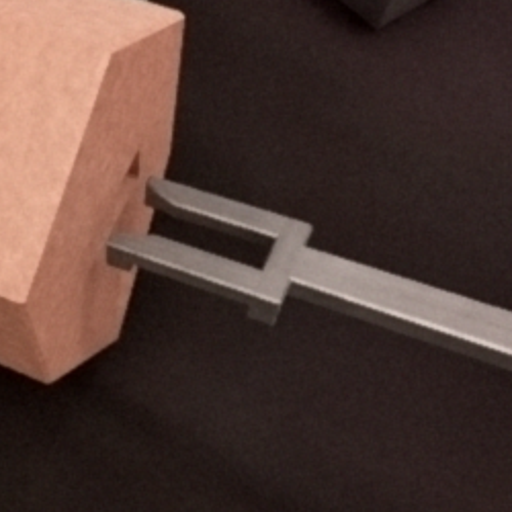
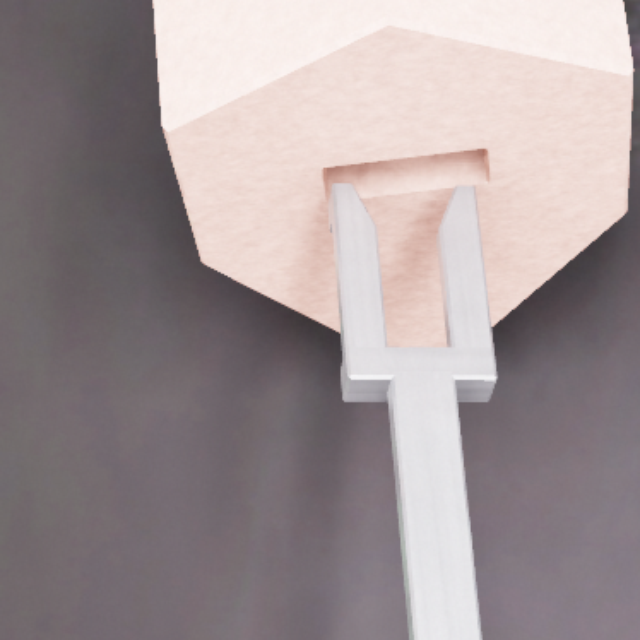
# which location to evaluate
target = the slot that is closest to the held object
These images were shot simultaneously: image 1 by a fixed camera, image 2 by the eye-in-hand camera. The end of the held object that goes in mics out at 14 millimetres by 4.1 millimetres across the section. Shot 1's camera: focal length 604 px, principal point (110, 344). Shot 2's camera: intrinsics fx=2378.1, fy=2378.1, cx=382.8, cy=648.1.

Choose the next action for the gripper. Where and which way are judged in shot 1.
Tilt the held object's tail end 4.2 degrees to the far side, pivoting on its leading end. Turn it 12.2 degrees counterclockwise, as seen from its tail end. Then push it straight in.
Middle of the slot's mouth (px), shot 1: (114, 209)
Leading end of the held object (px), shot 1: (128, 218)
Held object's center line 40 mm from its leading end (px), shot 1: (450, 324)
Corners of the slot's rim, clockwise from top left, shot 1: (139, 147), (138, 178), (89, 271), (86, 245)
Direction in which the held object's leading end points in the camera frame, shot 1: [-0.90, -0.35, 0.25]
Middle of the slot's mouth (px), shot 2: (406, 175)
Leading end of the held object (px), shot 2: (401, 195)
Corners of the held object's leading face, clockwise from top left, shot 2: (331, 181), (475, 183), (469, 208), (327, 206)
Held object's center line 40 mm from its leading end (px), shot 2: (436, 561)
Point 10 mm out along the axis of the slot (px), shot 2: (416, 265)
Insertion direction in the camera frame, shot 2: [-0.09, -0.93, 0.35]
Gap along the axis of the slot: 2 mm
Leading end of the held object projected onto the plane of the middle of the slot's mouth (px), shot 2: (399, 174)
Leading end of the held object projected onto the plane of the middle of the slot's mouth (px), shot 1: (112, 212)
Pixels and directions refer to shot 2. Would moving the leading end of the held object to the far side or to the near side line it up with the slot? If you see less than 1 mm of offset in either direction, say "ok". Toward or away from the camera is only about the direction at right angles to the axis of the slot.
ok
